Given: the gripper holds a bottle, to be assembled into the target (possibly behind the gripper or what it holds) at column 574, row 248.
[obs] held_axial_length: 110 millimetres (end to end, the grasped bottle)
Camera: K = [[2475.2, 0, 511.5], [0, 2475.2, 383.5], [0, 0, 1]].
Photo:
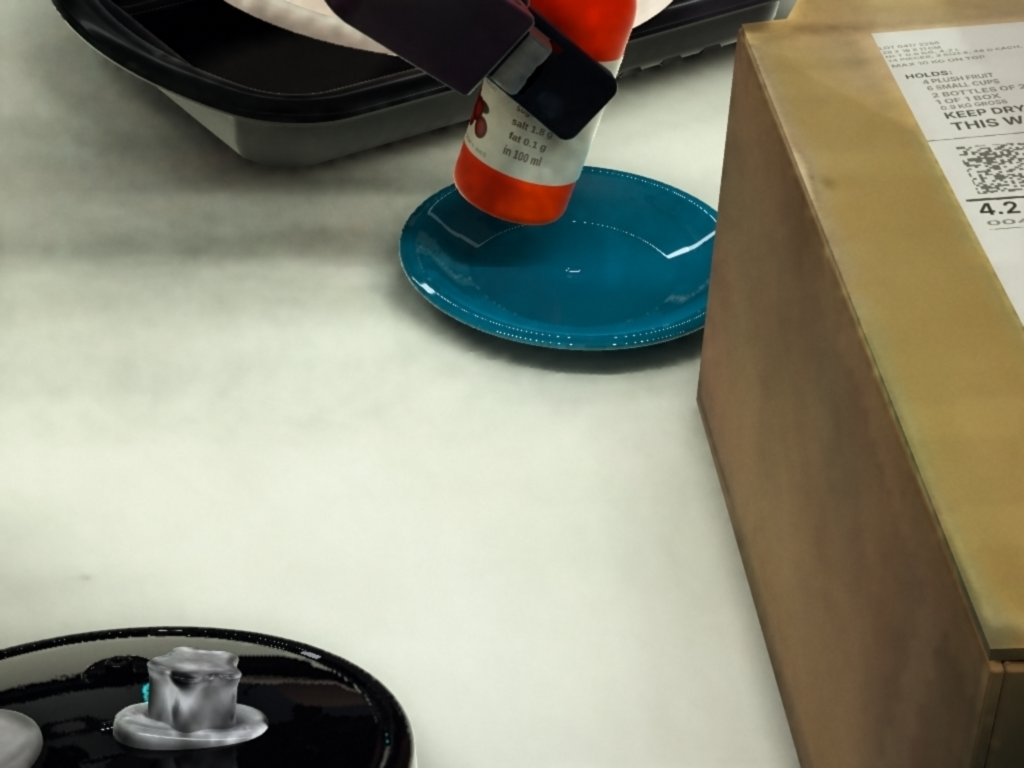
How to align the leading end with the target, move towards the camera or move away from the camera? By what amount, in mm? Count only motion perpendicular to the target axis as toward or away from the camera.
10.5 mm towards

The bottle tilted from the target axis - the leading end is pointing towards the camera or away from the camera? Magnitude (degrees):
5 degrees towards

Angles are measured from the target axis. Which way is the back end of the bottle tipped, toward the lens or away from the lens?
Away from the lens

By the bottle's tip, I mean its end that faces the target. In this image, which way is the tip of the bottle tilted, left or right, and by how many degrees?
Left, 14 degrees

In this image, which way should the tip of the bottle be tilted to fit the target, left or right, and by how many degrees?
Right, 14 degrees

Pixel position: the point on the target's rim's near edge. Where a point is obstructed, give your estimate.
(570,333)

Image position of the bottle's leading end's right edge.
(560,216)

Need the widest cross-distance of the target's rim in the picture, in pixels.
313

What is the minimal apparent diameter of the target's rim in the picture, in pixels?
160

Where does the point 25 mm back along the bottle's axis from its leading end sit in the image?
(534,122)

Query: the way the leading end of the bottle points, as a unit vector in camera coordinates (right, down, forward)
[-0.30, 0.83, 0.47]

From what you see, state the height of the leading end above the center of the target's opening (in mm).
8.0

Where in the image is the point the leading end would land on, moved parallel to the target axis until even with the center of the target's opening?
(505,224)
